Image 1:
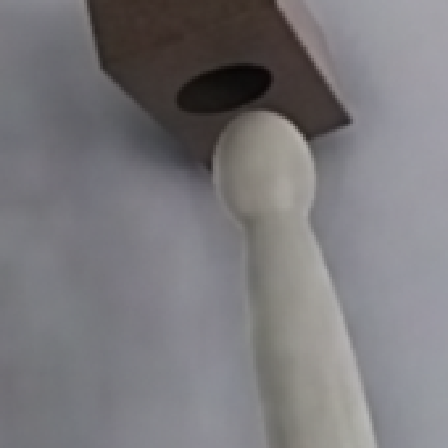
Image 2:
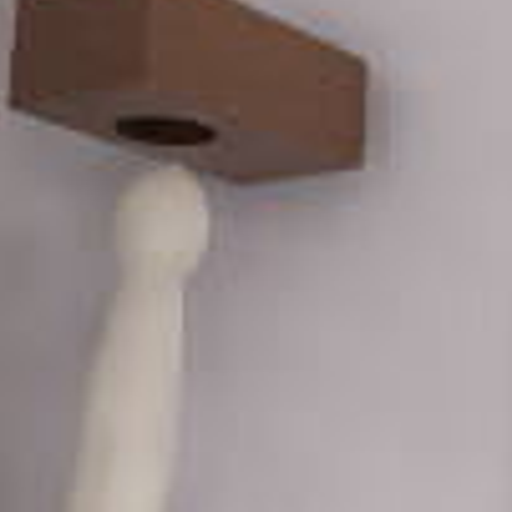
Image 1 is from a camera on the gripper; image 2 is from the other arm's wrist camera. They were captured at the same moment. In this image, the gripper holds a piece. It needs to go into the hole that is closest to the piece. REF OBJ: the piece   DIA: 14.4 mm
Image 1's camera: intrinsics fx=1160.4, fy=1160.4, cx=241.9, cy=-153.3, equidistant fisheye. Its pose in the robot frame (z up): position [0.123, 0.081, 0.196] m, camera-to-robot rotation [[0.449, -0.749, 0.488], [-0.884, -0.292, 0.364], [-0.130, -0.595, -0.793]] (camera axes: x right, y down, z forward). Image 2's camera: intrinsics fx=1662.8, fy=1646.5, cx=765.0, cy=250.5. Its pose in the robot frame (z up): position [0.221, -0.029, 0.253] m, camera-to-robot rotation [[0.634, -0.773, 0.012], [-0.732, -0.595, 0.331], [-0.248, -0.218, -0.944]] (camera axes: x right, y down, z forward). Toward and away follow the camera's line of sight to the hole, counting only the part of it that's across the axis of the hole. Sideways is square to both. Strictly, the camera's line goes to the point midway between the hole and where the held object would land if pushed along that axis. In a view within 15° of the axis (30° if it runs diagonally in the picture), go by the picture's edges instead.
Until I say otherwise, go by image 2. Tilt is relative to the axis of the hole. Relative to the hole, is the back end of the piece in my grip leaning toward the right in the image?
No
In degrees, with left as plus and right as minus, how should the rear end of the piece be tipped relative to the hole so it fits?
-4°
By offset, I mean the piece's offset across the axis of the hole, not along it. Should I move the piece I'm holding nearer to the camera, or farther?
I should move it farther.
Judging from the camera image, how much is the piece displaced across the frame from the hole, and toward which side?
0.8 mm toward the right
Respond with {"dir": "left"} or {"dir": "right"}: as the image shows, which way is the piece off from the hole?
{"dir": "right"}
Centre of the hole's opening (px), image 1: (224, 90)
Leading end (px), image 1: (252, 114)
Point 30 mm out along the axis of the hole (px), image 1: (276, 270)
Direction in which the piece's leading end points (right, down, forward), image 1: [-0.17, -0.76, 0.62]
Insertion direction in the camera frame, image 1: [-0.25, -0.75, 0.61]
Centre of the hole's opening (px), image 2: (165, 131)
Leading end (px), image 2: (167, 165)
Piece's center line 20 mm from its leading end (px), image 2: (148, 291)
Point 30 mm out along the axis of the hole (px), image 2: (151, 318)
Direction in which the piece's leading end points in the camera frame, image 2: [0.07, -0.97, 0.22]
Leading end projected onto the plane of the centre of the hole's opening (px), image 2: (170, 124)
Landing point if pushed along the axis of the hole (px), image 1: (240, 76)
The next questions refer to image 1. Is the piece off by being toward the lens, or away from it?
Toward the lens, 3.1 mm.
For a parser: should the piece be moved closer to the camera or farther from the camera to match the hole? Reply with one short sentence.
It should be moved farther from the camera.
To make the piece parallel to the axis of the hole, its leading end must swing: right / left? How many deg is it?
5 degrees left
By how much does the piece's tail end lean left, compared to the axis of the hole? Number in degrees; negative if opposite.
+5
